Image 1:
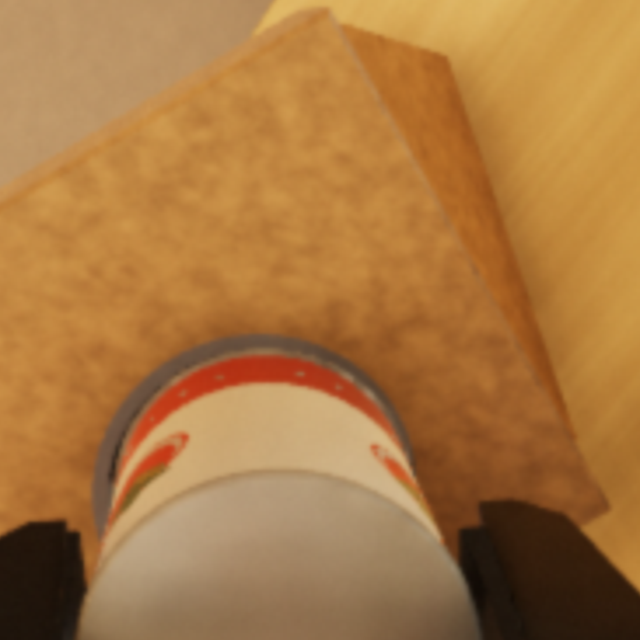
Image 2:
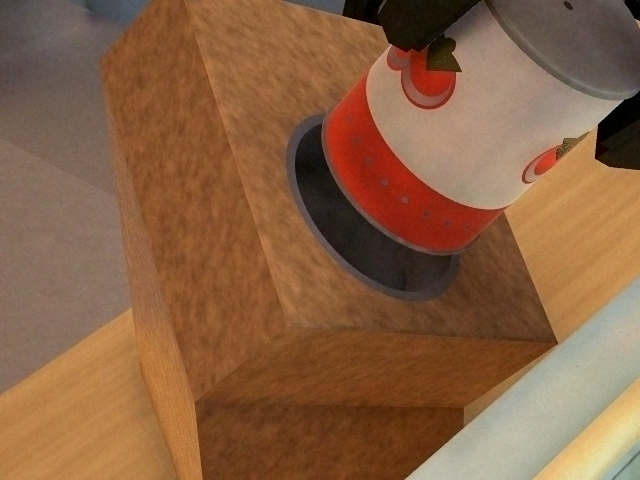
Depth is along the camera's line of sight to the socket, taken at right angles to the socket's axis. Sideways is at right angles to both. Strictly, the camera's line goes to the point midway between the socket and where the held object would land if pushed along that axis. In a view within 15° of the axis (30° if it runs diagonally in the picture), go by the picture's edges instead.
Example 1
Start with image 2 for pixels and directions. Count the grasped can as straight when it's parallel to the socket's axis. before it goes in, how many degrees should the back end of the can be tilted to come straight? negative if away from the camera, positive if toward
-2°

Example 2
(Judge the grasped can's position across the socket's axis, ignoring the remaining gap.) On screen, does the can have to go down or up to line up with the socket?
Down

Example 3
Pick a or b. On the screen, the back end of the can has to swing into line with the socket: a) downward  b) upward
a

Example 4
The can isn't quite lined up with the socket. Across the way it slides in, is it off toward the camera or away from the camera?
away

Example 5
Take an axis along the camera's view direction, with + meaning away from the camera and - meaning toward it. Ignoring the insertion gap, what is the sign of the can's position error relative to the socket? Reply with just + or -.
+

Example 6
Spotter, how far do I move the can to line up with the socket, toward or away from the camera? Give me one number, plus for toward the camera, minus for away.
+3 mm
